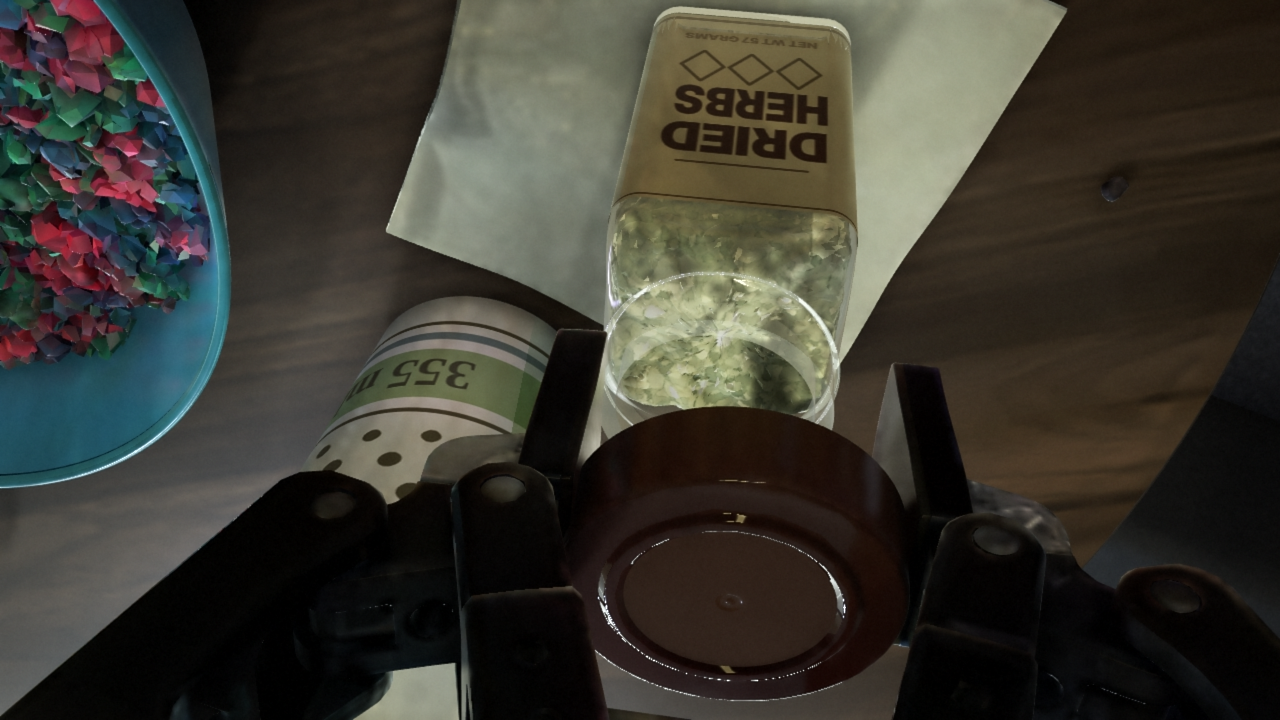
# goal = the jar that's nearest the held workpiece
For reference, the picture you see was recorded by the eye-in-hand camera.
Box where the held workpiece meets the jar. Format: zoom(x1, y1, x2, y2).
zoom(290, 0, 1010, 720)
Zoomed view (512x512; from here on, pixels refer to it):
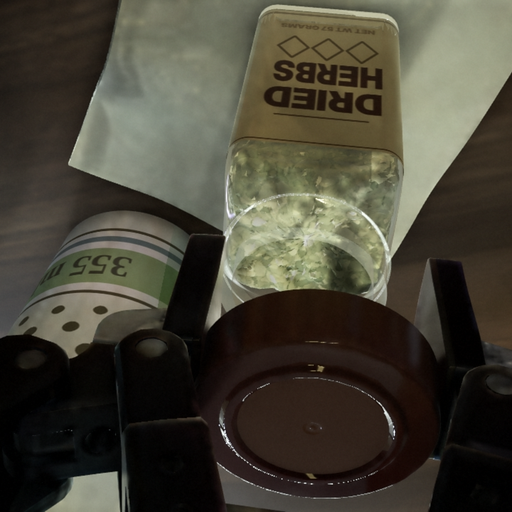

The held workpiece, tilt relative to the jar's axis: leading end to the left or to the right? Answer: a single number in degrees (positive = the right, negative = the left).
0

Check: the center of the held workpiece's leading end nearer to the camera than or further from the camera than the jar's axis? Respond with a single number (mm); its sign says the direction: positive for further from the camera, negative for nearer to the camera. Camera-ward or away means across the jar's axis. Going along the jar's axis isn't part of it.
-11

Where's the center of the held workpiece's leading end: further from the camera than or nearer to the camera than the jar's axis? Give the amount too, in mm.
Nearer, 11 mm
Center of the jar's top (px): (301, 293)
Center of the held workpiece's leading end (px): (316, 375)
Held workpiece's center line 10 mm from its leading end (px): (313, 417)
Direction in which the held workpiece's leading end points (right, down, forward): [0.11, -0.65, 0.75]
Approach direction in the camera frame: [0.11, -0.65, 0.75]
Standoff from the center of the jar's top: 34 mm
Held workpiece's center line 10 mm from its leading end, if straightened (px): (313, 417)
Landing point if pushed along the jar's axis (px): (324, 258)
